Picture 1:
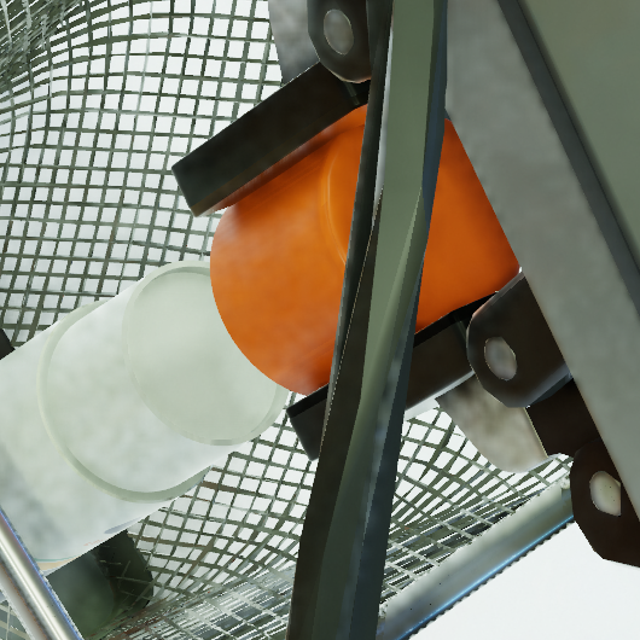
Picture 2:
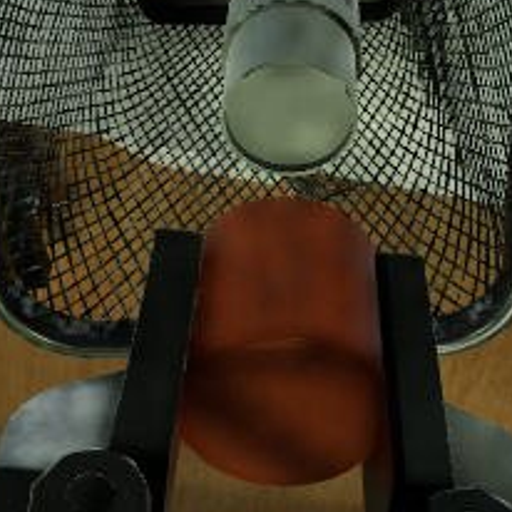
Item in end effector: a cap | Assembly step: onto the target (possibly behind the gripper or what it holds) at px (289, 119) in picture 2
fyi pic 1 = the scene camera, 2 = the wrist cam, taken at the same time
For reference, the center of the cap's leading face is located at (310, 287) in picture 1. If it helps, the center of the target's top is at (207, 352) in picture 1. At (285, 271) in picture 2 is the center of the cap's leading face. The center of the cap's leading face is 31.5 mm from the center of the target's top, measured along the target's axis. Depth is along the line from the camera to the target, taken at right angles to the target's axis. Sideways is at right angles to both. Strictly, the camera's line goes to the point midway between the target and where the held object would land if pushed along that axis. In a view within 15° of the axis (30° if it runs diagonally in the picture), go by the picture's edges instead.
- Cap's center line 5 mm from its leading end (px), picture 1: (333, 274)
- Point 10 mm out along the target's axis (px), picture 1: (248, 326)
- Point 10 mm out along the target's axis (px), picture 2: (287, 154)
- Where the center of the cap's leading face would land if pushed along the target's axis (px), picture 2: (290, 144)
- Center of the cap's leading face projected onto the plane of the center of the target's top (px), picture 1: (179, 371)
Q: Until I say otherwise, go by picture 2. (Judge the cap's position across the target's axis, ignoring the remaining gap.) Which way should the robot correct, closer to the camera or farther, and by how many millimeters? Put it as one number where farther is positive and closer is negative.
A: -5.1 mm
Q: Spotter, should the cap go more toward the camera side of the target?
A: Yes
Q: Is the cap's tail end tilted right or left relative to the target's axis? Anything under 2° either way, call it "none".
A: none
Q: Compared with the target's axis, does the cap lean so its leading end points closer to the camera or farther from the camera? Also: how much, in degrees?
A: 0°
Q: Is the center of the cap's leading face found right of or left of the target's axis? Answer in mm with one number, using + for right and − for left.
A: 0.4
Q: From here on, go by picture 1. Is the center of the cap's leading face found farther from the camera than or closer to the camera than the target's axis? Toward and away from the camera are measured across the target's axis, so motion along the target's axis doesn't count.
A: Closer
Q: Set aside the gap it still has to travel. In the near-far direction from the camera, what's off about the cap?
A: It's too near the camera.
